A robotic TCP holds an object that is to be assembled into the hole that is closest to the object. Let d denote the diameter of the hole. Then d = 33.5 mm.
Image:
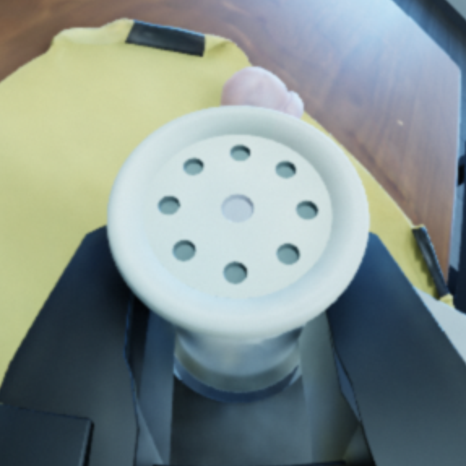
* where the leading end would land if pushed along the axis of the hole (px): (239, 323)
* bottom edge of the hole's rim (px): (236, 403)

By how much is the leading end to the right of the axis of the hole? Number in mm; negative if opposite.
0.3
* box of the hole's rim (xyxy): [157, 252, 317, 402]

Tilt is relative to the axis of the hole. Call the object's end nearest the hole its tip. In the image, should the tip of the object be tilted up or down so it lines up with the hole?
up

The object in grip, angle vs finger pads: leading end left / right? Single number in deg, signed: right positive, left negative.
0
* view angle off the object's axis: 16°
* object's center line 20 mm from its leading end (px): (238, 291)

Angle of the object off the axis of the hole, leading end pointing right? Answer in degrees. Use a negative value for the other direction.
1
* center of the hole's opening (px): (237, 324)

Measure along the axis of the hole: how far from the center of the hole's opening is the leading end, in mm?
Hard to tell when looking along the axis: about 0 to 4 mm. A side view would help.
